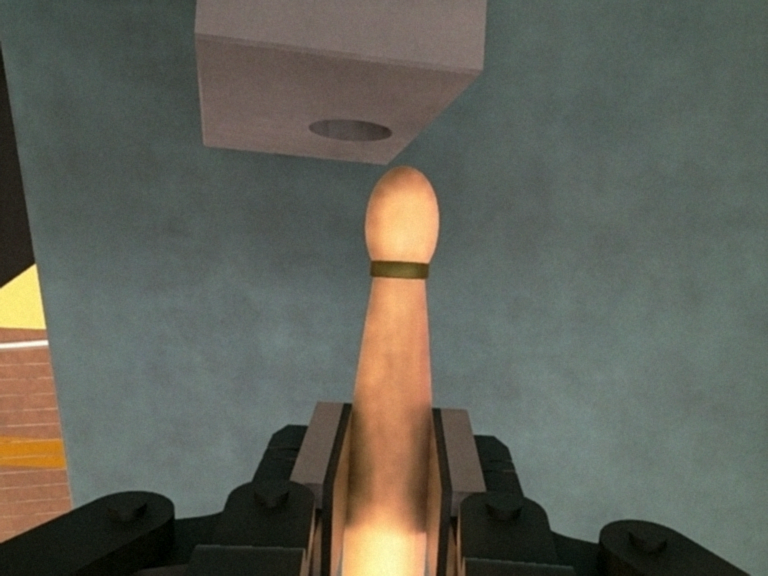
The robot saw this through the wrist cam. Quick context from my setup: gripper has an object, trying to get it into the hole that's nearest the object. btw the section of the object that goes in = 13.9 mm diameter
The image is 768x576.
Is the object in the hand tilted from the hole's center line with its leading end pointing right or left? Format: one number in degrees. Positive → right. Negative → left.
0
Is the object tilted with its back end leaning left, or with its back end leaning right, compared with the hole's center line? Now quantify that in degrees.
0 degrees
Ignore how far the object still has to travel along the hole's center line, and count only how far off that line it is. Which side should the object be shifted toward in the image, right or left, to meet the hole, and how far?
Left, 10.9 mm
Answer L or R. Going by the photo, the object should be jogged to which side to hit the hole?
L
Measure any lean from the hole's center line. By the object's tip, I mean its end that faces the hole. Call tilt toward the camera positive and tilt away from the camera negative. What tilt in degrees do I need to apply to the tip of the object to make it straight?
-4°
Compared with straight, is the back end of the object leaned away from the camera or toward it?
Away from the camera
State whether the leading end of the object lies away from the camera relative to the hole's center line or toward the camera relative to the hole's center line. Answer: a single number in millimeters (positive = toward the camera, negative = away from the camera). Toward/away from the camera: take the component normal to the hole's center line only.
7.5
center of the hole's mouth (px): x=350, y=130
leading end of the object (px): x=405, y=166
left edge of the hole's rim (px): x=308, y=128
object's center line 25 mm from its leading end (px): x=397, y=299
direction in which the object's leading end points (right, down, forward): [0.06, -1.00, -0.01]
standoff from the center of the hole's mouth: 8.0 mm
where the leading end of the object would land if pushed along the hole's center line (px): x=407, y=124
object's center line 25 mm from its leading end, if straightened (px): x=397, y=299
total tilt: 4 degrees
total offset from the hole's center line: 13.2 mm
